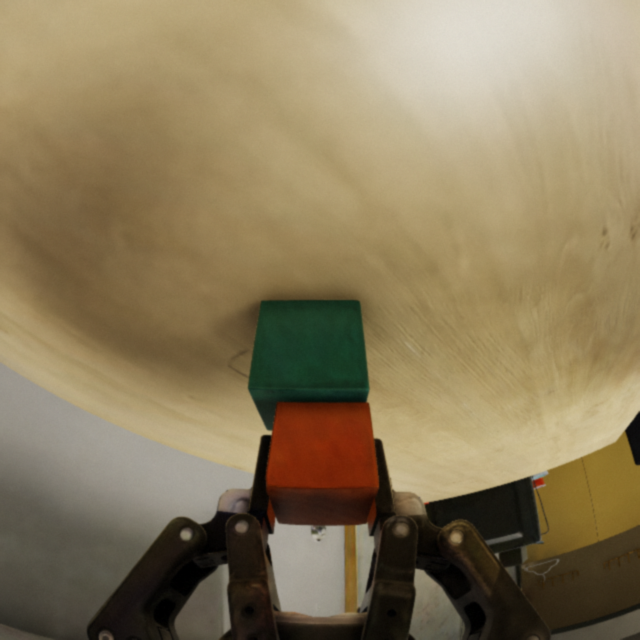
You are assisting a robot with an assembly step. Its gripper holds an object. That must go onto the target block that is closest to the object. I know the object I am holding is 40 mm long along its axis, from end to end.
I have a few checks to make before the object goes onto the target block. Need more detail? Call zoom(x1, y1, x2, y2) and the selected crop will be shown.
zoom(180, 310, 480, 610)
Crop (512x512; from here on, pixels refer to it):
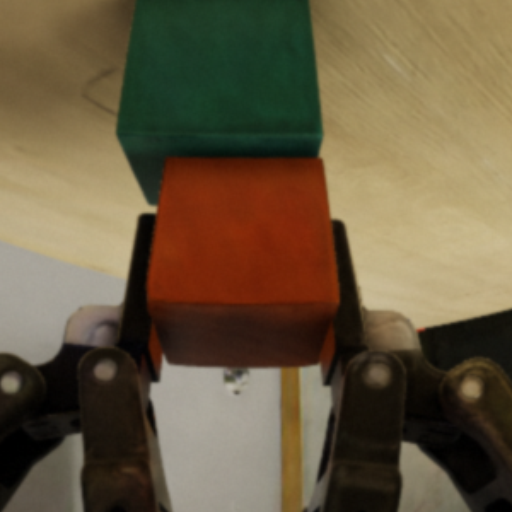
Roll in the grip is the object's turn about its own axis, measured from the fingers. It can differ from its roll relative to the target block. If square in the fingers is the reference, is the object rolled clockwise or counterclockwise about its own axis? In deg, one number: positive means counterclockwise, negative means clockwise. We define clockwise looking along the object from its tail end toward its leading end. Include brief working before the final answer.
Across its leading end, its midline runs from [172, 203] to [316, 204]
Square in the fingers, that would run from [172, 202] to [316, 205]
So it's rolled about 1° counterclockwise
Answer: 1
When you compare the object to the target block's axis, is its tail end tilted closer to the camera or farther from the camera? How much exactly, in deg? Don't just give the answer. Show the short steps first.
If it were straight, the object would be seen about 70° from end-on
It's seen about 53° from end-on
Its tail end leans 70 - 53 = 17° closer to the camera, so its leading end points farther from the camera
Answer: closer, 17 degrees
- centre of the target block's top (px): [222, 179]
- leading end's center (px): [244, 204]
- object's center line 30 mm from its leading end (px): [243, 304]
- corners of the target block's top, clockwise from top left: [113, 135], [325, 137], [306, 208], [147, 207]
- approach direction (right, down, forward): [0.01, -0.77, 0.64]
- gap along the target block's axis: 7.6 mm
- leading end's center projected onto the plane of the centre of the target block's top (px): [244, 179]
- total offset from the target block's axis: 5.9 mm
